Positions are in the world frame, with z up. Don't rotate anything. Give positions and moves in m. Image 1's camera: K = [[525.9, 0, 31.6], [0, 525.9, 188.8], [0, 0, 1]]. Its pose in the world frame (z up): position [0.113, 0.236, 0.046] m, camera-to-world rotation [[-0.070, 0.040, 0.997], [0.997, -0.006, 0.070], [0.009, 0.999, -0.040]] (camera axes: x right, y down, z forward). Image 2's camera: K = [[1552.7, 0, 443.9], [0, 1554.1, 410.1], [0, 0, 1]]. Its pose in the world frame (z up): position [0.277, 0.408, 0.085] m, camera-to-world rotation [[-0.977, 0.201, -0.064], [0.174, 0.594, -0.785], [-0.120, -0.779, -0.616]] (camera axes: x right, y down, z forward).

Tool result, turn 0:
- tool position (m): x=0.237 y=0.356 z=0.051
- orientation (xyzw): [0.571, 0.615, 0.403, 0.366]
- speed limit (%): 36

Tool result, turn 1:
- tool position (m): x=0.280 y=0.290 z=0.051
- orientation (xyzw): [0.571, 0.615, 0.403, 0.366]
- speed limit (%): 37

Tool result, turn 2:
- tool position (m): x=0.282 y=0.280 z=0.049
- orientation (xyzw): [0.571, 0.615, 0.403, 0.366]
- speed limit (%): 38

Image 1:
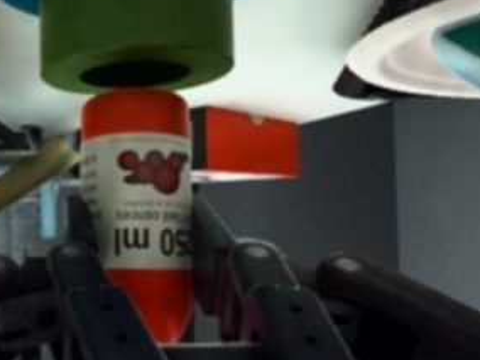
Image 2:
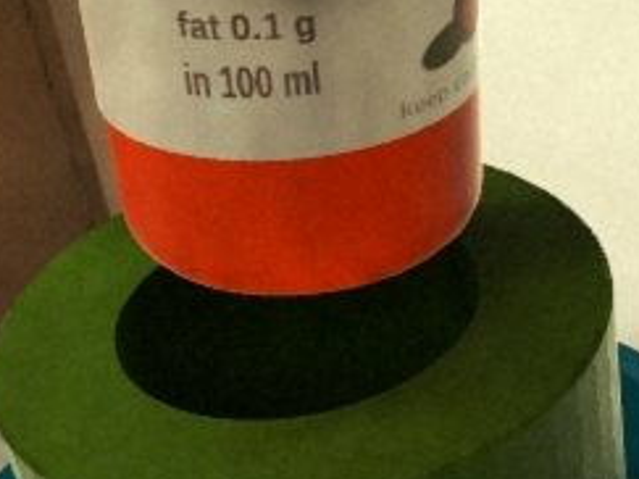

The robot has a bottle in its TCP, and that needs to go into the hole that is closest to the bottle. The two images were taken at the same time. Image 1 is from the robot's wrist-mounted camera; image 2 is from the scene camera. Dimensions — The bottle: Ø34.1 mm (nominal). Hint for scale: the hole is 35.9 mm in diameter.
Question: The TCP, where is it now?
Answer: x=0.282 y=0.280 z=0.049
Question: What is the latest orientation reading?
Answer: [0.571, 0.615, 0.403, 0.366]
